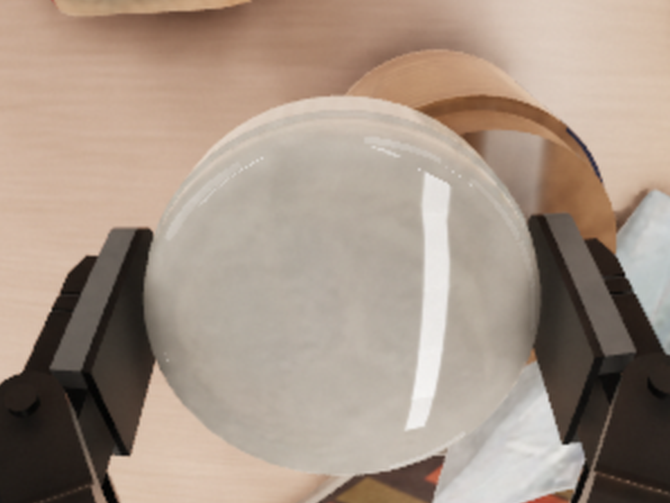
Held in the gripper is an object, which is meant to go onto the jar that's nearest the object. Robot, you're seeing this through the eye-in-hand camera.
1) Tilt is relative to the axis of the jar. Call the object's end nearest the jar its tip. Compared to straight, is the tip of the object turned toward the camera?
No
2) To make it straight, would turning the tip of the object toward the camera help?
Yes
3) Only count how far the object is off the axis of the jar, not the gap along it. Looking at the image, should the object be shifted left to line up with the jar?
No
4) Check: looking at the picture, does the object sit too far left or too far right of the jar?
Too far left
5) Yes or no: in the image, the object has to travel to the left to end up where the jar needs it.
No
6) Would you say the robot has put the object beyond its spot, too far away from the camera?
No
